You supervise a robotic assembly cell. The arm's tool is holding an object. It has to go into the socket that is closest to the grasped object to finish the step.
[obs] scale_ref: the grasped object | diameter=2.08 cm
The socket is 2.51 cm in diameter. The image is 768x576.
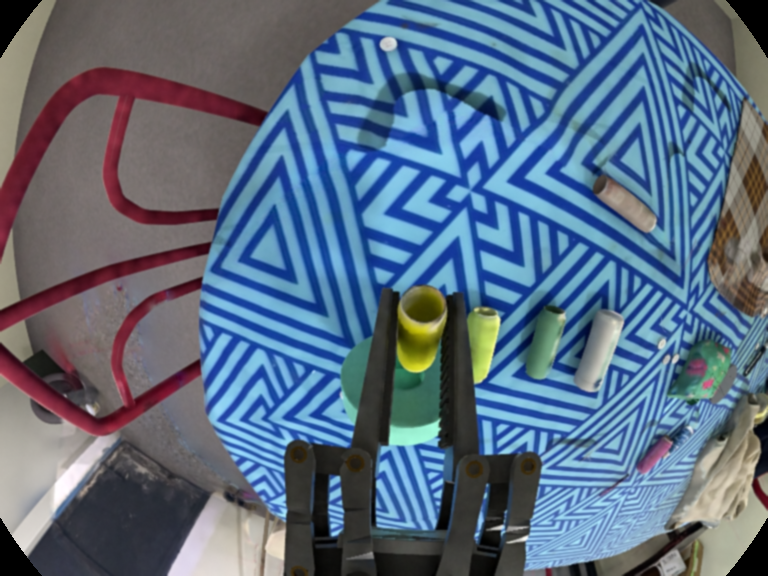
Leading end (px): [415, 356]
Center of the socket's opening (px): [403, 373]
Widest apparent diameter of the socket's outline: 42 px
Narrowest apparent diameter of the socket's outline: 32 px
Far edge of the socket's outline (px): [405, 357]
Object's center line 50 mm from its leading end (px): [422, 312]
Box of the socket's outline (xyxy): [382, 357, 424, 389]
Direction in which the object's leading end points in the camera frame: [0.04, 0.56, 0.82]

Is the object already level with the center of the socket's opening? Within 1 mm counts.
No
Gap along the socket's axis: 16.4 mm
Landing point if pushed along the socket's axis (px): [412, 375]

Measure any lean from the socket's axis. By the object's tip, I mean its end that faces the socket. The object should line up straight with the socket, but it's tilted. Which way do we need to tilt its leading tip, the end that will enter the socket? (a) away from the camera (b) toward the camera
b

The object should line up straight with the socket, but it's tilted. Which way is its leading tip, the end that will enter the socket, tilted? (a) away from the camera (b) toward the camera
a

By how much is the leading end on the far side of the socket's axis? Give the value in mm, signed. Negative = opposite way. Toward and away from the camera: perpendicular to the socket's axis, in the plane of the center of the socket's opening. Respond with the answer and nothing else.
-0.9
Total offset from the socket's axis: 5.8 mm
